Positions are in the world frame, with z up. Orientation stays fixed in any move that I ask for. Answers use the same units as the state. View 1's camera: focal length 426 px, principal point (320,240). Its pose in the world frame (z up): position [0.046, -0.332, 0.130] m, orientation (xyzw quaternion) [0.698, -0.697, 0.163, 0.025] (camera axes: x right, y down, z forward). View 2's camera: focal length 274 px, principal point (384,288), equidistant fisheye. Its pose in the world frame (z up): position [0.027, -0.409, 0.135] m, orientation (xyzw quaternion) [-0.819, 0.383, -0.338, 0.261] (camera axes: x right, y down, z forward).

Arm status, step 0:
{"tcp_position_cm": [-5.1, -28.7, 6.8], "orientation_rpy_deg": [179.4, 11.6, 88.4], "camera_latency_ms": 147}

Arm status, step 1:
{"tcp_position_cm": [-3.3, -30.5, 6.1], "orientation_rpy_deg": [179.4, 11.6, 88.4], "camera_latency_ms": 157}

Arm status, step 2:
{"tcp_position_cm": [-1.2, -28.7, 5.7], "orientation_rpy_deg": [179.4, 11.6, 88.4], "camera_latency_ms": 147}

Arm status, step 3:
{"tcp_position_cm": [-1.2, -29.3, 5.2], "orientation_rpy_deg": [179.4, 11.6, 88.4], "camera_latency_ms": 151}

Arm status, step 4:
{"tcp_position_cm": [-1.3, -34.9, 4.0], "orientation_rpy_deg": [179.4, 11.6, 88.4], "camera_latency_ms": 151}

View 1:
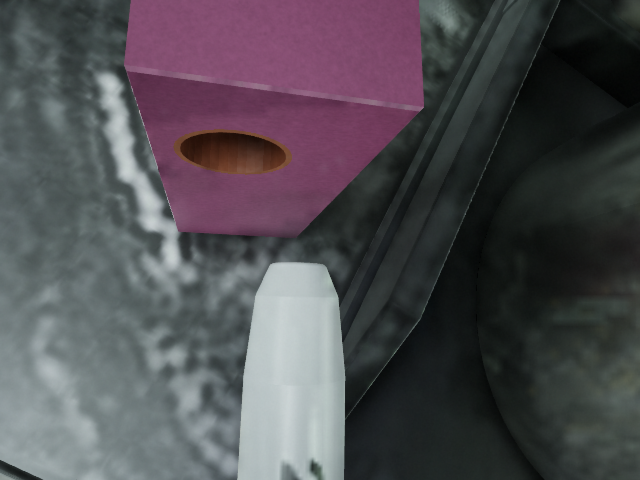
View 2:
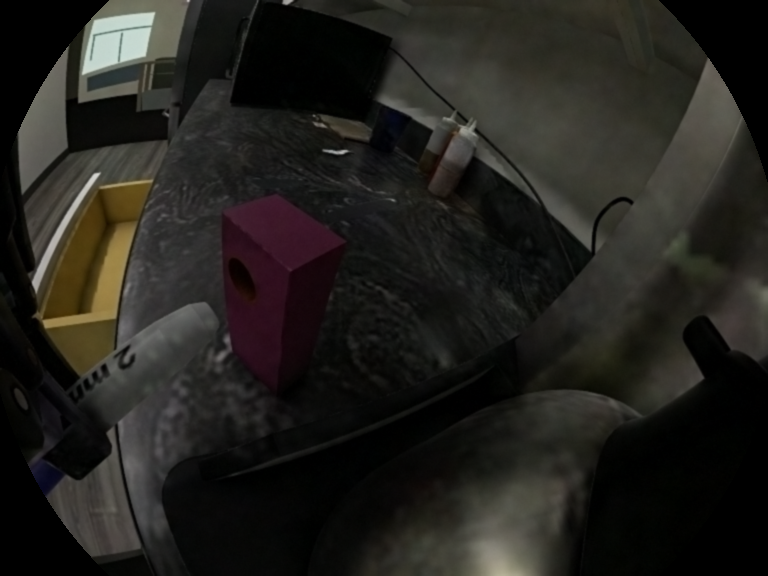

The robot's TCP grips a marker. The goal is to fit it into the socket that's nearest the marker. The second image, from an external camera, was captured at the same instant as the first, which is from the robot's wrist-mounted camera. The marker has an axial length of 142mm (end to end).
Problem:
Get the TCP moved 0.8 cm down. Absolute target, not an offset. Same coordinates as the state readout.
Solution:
[-1.3, -34.9, 3.2]
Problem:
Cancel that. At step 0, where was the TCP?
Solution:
[-5.1, -28.7, 6.8]
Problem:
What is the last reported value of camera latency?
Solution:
151 ms
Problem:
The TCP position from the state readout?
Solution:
[-1.3, -34.9, 4.0]
